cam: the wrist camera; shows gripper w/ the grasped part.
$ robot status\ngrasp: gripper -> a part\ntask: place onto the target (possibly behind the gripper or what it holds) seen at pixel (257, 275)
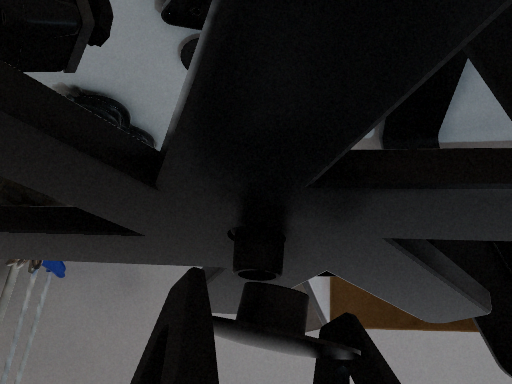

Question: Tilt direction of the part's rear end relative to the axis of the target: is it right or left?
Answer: Left
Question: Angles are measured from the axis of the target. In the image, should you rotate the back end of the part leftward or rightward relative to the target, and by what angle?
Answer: Rightward, 8°
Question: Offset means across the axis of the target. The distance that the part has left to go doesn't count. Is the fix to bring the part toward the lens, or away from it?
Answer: Away from the lens, 3 mm.
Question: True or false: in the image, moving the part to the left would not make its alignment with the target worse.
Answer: True
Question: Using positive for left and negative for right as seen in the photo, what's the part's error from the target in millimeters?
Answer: -6 mm
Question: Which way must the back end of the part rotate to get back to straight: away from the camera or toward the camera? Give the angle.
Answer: Toward the camera, 6°
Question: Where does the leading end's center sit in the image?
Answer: (277, 289)
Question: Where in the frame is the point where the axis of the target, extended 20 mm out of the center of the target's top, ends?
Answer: (251, 346)
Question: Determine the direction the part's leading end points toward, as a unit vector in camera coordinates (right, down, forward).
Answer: [0.21, -0.92, 0.32]
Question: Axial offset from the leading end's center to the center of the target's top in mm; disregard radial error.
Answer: 4 mm
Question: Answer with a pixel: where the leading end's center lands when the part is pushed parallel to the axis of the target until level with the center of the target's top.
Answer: (278, 274)
